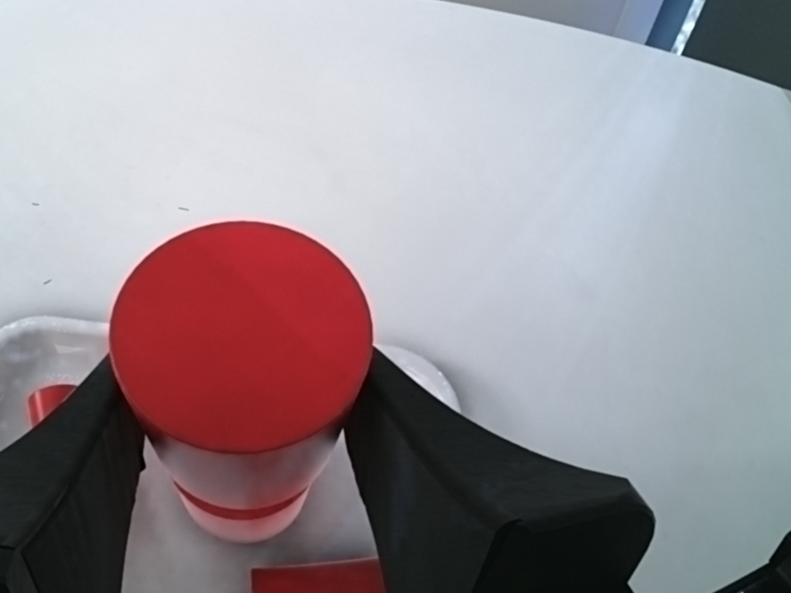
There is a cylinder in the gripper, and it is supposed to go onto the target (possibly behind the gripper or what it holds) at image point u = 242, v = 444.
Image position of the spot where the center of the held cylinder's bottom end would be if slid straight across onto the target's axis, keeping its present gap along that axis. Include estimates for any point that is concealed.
(240, 409)
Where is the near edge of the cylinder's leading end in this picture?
(247, 509)
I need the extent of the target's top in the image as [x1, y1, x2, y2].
[164, 373, 320, 518]
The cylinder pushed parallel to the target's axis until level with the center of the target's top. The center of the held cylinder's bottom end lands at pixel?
(245, 452)
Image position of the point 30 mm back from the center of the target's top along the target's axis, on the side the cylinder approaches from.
(240, 407)
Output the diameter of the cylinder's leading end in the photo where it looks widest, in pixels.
186 px
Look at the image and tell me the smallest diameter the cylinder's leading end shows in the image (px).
171 px
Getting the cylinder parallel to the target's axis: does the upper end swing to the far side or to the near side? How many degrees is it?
far side, 1°
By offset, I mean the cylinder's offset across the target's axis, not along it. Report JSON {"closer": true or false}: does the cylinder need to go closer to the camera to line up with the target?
{"closer": false}
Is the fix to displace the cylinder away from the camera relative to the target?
Yes
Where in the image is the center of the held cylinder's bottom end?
(244, 419)
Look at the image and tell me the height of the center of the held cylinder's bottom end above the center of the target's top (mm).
28.3 mm
